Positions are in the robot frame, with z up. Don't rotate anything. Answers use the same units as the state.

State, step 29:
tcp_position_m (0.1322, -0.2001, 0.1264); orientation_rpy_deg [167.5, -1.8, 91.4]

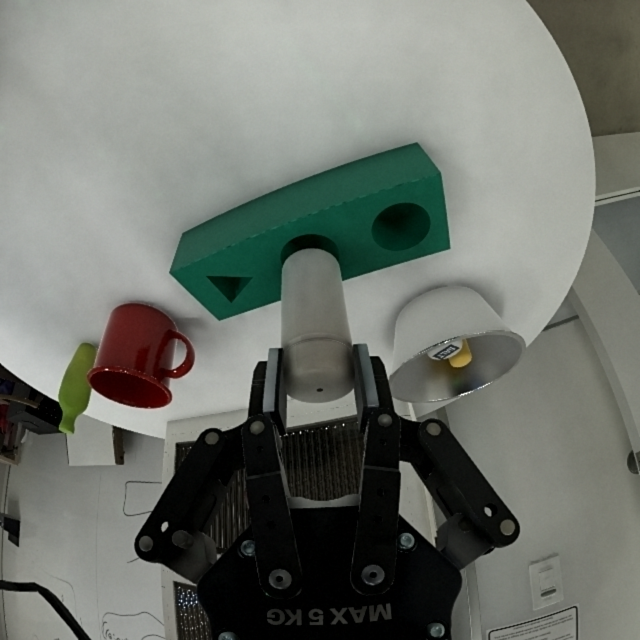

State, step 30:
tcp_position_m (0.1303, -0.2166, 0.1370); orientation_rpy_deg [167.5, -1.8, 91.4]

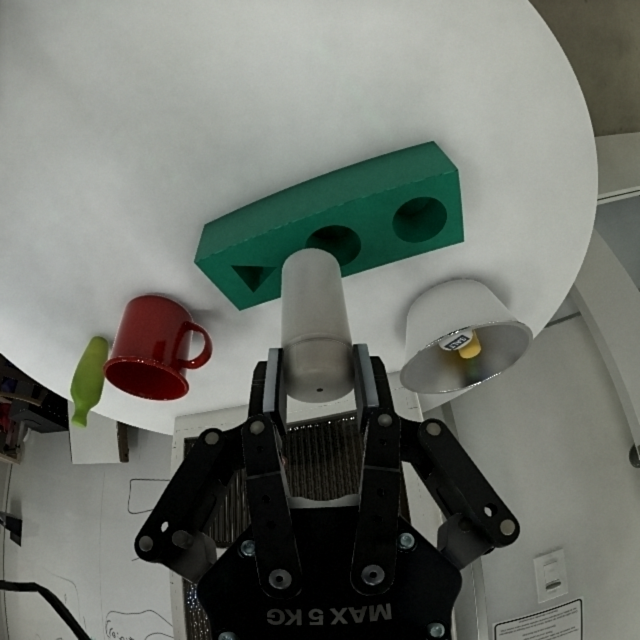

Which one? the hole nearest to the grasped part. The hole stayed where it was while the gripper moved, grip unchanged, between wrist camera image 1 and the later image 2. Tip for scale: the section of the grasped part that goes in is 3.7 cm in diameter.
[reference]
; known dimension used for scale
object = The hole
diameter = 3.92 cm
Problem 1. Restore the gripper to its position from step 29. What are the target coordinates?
(0.1322, -0.2001, 0.1264)
